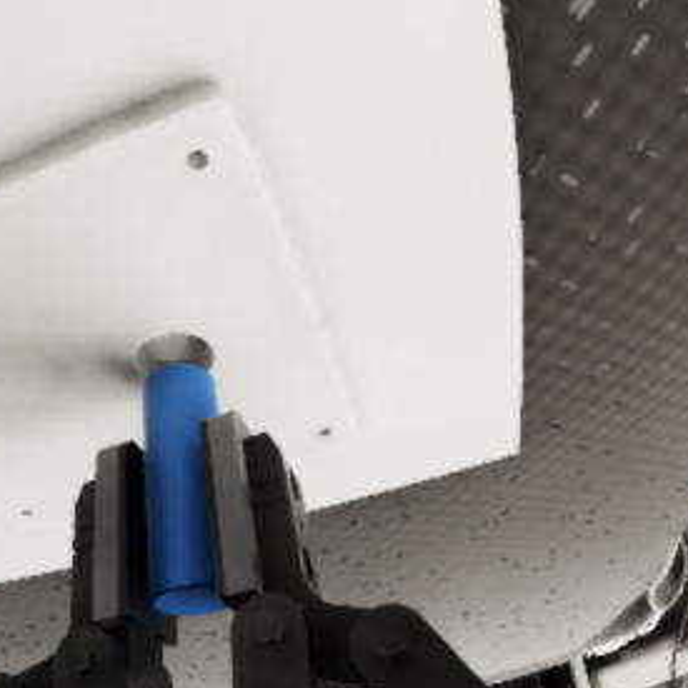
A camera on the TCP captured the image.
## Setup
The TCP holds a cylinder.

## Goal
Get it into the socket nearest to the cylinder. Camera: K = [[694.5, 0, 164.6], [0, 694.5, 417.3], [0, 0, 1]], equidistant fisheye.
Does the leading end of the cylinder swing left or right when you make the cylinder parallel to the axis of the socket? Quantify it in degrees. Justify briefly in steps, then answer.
Leading end at (178, 385)
30 mm back along its center line: (188, 509)
If it were straight, that would be at (188, 508)
The difference has a component of 0.9 px left
At about 5.17 px/mm, that's 0.9 / 5.17 = 0.2 mm
Its back end leans asin(0.2 / 30) = 0° that way
Answer: 0°
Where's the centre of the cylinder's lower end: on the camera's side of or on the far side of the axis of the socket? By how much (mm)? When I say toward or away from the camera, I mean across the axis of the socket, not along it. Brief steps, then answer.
Leading end at (178, 385), socket at (174, 360)
Gap along the axis ≈ 4.0 mm
Pushed straight in, it lands at (177, 371)
Its miss has a component of 11.3 px away from the camera
Scale that way ≈ 2.89 px/mm
Offset = 11.3 / 2.89 = 3.9 mm
Answer: 3.9 mm to the far side
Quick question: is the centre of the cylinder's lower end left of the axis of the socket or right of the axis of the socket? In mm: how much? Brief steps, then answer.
Leading end at (178, 385), socket at (174, 360)
Gap along the axis ≈ 4.0 mm
Pushed straight in, it lands at (177, 371)
Its miss has a component of 2.1 px right
Scale that way ≈ 4.58 px/mm
Offset = 2.1 / 4.58 = 0.5 mm
Answer: 0.5 mm right
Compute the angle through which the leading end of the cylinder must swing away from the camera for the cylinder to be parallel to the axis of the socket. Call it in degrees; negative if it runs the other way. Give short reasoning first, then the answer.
Leading end at (178, 385)
30 mm back along its center line: (188, 509)
If it were straight, that would be at (188, 508)
The difference has a component of 0.3 px away from the camera
At about 2.36 px/mm, that's 0.3 / 2.36 = 0.1 mm
Its back end leans asin(0.1 / 30) = 0° that way
Answer: 0
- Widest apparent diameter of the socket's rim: 80 px
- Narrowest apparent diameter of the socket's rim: 51 px
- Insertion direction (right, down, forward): [-0.06, -0.82, 0.57]
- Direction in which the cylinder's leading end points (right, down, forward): [-0.05, -0.82, 0.57]
